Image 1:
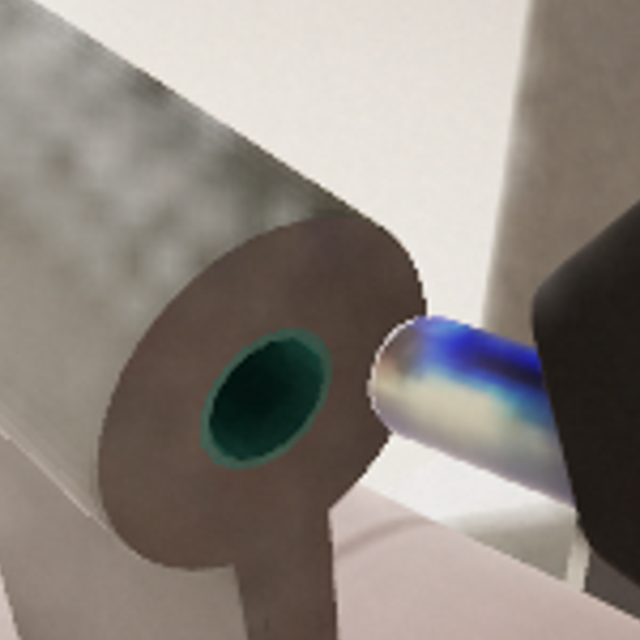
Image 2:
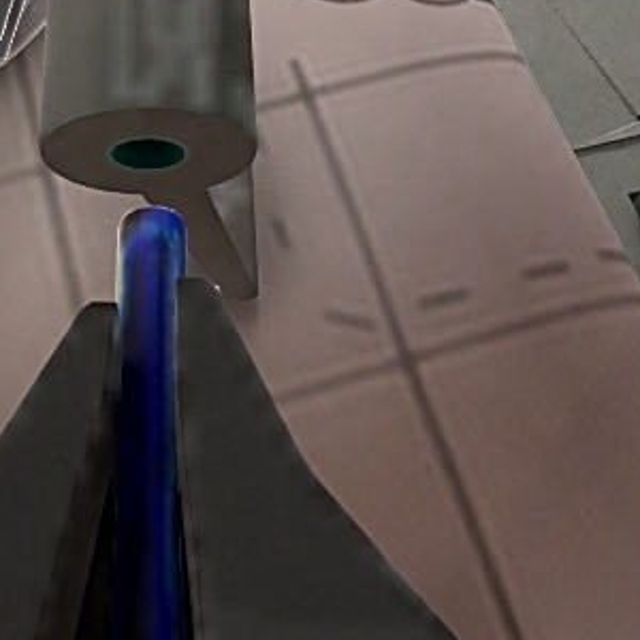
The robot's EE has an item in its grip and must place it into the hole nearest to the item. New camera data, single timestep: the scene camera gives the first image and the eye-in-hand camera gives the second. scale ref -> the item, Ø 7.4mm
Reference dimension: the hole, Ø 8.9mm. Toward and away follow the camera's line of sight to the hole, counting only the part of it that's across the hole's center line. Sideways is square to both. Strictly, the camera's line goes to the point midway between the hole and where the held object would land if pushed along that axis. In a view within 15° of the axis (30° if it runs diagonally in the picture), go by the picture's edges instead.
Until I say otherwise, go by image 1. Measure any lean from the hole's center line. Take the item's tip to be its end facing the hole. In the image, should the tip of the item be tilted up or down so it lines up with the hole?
up
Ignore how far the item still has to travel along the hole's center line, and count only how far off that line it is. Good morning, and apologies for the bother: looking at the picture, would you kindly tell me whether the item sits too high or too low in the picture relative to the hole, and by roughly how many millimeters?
Too high, by 6.7 mm
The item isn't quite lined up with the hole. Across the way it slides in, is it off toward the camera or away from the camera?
toward
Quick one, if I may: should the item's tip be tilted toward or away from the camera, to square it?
Toward
